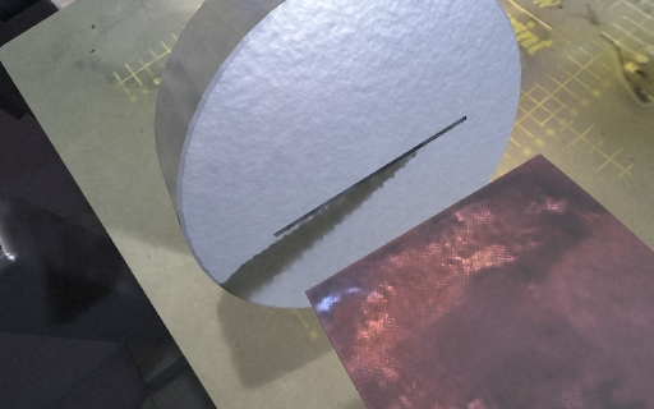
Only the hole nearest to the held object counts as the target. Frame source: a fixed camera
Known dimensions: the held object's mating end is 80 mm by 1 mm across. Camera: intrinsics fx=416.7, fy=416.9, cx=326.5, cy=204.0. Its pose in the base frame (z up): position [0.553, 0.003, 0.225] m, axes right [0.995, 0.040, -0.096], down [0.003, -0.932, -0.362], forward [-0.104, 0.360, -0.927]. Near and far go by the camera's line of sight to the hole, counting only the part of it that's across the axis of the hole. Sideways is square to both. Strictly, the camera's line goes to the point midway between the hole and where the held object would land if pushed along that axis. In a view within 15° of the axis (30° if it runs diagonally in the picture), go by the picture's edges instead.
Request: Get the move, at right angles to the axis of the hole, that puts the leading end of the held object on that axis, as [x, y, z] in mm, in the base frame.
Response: [1.8, -0.4, -3.2]
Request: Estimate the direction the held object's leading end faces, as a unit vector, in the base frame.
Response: [-0.44, 0.81, -0.39]
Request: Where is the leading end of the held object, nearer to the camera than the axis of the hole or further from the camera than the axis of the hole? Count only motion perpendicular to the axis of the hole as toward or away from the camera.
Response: nearer
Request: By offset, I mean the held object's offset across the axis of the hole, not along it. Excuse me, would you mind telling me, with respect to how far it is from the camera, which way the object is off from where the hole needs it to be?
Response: Too near the camera
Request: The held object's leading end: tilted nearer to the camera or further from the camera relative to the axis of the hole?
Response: further
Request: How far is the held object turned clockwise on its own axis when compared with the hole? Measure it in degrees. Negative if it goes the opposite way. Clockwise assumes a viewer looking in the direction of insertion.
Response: -3.9
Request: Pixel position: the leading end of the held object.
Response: (422, 222)
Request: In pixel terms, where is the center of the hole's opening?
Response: (373, 174)
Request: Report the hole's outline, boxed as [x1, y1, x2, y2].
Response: [275, 116, 466, 237]
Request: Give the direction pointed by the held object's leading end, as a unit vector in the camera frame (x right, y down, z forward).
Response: [-0.37, -0.61, 0.70]
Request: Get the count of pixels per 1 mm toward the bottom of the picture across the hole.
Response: 2.9
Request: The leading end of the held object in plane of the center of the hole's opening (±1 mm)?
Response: no
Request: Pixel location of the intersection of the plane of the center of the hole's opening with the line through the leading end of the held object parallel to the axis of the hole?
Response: (368, 169)
